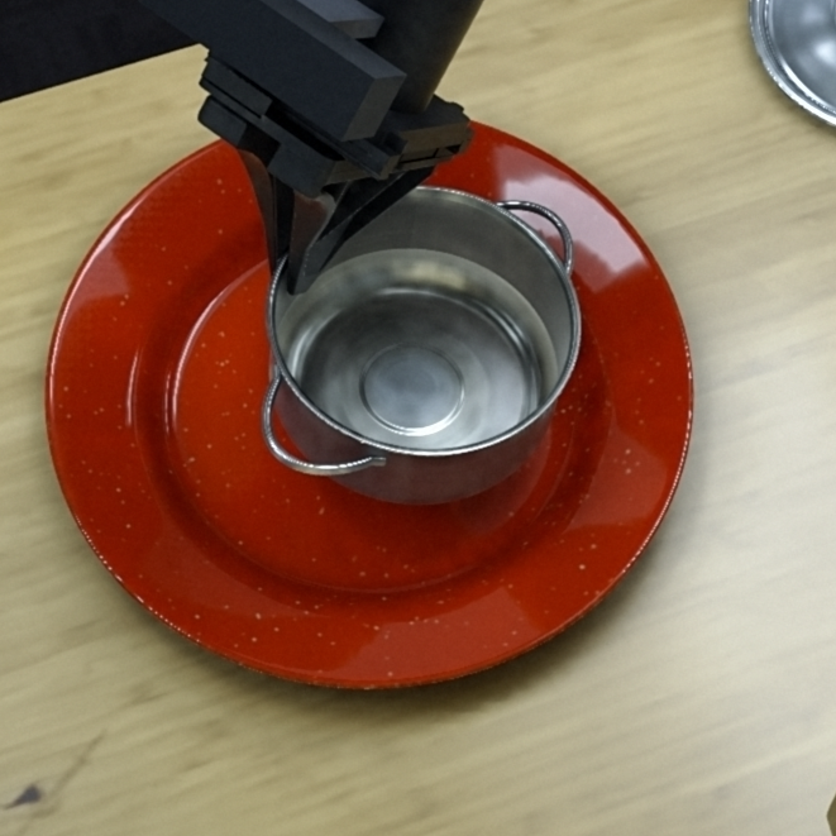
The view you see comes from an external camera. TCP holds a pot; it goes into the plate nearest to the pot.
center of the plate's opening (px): (371, 379)
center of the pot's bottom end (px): (412, 388)
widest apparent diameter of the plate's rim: 619 px
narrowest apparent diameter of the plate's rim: 555 px
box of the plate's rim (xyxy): [59, 113, 678, 671]
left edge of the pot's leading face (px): (285, 382)
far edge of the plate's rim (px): (378, 113)
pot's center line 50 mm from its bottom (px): (423, 323)
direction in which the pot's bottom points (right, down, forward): [-0.15, 0.54, 0.83]
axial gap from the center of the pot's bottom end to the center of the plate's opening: 5.0 mm
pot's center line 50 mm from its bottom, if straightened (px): (414, 332)
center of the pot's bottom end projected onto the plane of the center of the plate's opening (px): (411, 394)
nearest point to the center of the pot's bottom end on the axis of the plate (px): (371, 374)
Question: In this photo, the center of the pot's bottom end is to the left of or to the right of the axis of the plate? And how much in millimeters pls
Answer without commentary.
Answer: right, 16.1 mm
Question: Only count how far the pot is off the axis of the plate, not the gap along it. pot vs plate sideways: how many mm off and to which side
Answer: 16.1 mm, right
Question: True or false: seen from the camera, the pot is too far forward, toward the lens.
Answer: True
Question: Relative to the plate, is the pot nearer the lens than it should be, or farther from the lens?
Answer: Nearer
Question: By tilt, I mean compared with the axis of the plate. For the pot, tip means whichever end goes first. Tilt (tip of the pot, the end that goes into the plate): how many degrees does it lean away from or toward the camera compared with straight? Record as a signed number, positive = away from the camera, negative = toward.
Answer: -5°
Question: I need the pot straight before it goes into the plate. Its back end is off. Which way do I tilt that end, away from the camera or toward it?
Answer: Toward the camera.
